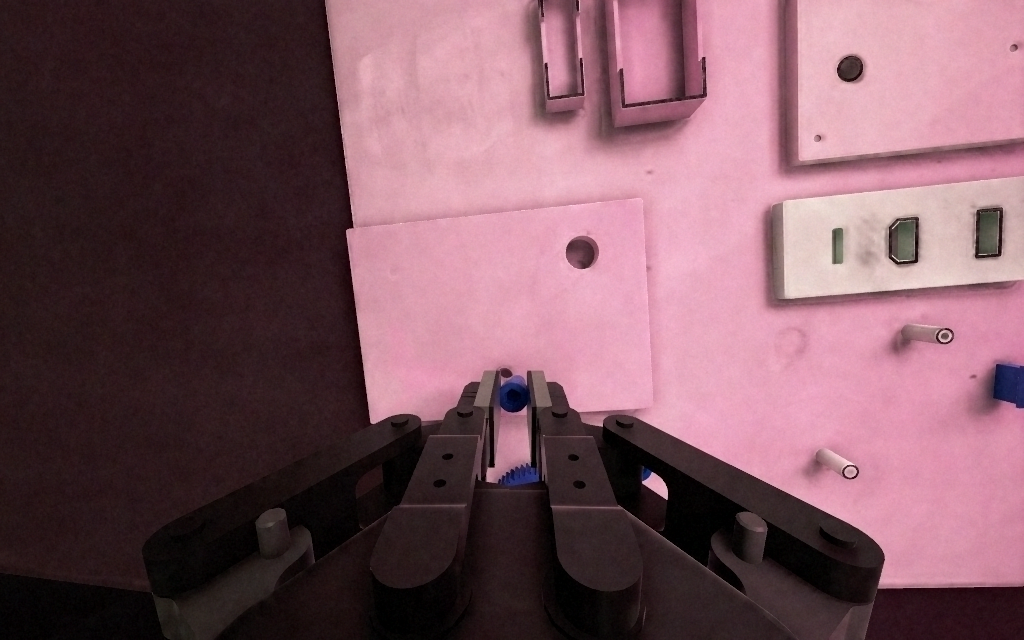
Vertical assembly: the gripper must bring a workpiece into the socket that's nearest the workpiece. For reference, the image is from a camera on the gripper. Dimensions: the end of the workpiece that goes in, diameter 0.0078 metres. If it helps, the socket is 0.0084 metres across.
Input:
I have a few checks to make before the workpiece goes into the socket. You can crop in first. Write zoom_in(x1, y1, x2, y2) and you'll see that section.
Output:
zoom_in(470, 340, 570, 440)
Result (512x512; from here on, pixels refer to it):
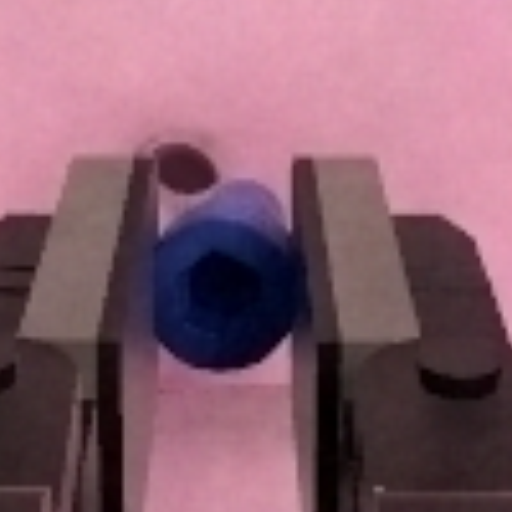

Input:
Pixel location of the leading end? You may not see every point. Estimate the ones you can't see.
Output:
(244, 220)

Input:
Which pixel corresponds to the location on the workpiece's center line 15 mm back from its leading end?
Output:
(231, 259)

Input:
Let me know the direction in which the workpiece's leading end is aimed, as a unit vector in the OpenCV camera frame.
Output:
[0.09, -0.05, 0.99]

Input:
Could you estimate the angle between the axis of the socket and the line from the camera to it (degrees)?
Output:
16

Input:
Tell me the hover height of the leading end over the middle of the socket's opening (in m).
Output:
0.0149

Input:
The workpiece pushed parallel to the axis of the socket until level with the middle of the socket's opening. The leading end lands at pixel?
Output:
(253, 180)

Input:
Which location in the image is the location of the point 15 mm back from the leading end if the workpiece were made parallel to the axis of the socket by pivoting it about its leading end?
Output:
(232, 268)

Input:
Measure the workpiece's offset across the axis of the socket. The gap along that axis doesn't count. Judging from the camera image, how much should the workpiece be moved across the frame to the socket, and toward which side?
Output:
7.2 mm toward the left

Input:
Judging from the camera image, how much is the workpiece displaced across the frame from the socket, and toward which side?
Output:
7.2 mm toward the right

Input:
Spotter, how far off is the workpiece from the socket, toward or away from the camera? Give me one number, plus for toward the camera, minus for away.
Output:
+3.0 mm
